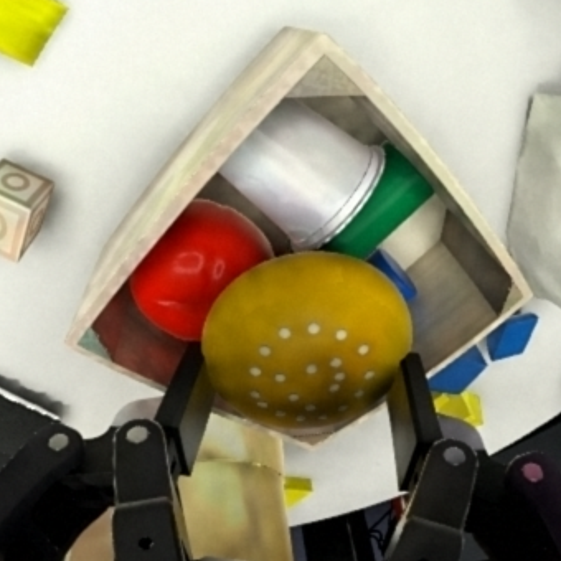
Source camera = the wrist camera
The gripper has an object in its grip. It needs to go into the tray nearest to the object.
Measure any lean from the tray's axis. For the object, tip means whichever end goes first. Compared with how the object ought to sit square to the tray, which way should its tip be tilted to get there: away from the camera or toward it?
Toward it

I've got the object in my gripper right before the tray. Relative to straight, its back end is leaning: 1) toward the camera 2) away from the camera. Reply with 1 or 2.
1

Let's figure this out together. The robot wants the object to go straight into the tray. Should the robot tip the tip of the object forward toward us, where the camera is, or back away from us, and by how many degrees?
Forward toward us, 3.7 degrees.

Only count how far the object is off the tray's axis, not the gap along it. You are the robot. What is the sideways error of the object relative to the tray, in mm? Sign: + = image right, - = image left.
-5.4 mm

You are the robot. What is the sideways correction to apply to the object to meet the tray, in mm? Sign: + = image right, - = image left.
+5.4 mm

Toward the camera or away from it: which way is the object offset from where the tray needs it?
Toward

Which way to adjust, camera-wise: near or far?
Far.

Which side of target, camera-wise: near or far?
Near.
